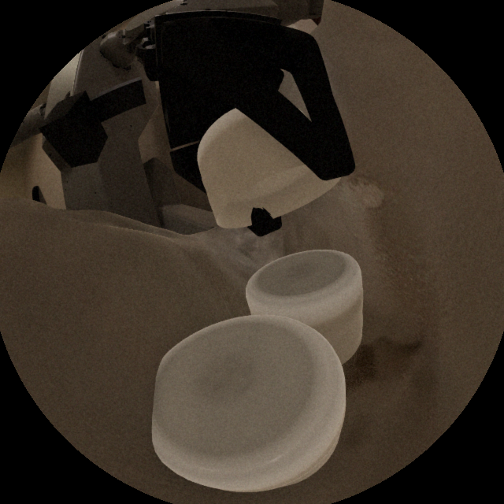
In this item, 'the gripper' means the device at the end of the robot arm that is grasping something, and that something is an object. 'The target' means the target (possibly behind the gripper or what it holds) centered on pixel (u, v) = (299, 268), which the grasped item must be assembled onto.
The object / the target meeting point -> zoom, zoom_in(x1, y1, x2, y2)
zoom_in(160, 70, 470, 380)
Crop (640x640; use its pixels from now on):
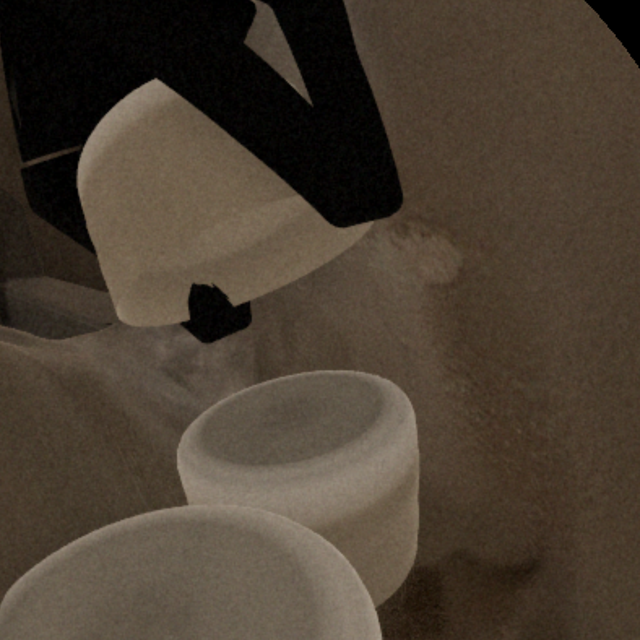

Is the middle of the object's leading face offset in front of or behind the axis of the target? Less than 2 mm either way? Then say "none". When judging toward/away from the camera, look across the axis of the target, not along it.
none

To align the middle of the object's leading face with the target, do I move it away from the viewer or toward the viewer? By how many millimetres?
away, 1 mm

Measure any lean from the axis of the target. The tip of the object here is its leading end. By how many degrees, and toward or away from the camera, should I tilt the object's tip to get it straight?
17 degrees, away from the camera.

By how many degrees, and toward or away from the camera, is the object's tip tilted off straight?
17 degrees, toward the camera.

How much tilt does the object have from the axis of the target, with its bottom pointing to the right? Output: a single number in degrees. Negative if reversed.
8

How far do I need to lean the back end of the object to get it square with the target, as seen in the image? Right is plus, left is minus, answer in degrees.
8°
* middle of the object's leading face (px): (251, 270)
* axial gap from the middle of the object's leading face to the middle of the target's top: 30 mm
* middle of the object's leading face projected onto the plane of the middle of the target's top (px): (288, 411)
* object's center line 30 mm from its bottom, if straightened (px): (205, 128)
